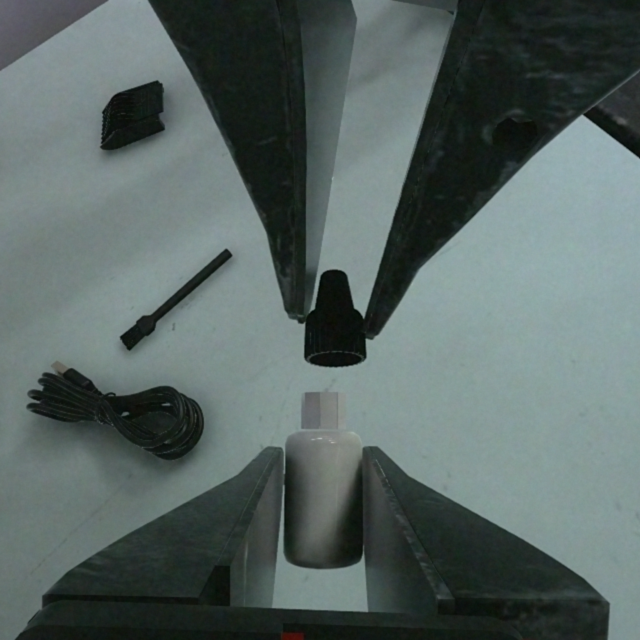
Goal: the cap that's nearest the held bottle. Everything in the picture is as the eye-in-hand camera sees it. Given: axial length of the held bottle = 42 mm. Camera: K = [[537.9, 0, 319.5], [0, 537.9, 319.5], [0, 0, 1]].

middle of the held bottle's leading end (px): [323, 393]
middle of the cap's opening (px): [335, 359]
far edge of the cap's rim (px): [335, 367]
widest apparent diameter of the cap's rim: 53 px
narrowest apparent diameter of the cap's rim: 15 px
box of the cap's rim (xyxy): [309, 352, 361, 366]
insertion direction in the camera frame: [-0.01, -0.94, 0.35]
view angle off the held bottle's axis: 86°
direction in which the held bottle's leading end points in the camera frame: [0.00, -0.98, 0.21]
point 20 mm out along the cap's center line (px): [336, 439]
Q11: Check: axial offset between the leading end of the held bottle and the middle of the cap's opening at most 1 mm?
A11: no
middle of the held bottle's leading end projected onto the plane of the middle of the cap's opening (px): [323, 369]
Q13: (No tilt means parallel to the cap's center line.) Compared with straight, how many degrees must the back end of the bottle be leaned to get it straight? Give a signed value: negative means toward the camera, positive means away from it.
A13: -8°
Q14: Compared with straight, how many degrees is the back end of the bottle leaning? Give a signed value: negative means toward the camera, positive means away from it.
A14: +8°
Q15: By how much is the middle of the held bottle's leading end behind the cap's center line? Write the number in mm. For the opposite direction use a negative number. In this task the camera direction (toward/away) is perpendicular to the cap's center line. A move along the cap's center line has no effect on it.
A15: 9.3
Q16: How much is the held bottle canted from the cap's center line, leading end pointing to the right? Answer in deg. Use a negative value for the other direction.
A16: 1
